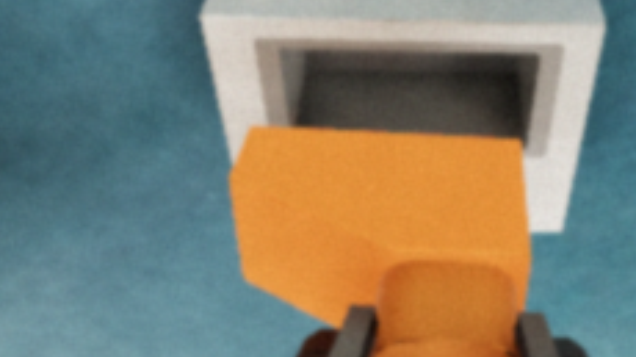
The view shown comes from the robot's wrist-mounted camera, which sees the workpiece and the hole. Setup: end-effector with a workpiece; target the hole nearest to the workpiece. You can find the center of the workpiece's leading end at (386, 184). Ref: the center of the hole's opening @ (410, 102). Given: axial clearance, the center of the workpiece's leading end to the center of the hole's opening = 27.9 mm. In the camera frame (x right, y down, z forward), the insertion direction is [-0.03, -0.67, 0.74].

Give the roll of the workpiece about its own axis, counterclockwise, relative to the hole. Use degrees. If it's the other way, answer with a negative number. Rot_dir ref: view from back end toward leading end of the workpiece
0
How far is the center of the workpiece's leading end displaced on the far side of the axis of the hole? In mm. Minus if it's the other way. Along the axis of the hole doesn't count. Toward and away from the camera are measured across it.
+2.3
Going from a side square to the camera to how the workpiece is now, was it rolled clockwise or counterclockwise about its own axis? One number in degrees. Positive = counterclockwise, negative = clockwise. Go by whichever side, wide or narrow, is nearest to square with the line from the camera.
+6
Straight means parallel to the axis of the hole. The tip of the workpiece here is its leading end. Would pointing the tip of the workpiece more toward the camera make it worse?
No
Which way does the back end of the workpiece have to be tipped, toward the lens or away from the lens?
Away from the lens
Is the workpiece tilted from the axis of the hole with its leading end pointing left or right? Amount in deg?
3° right
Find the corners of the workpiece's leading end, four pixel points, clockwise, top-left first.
(248, 124), (522, 138), (509, 238), (261, 226)
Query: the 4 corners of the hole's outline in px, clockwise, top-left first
(278, 48), (540, 53), (526, 149), (292, 146)
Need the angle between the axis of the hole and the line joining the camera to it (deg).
42
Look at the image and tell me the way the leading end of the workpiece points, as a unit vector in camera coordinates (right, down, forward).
[0.01, -0.56, 0.83]
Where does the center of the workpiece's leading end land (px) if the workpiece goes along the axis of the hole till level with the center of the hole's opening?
(390, 107)
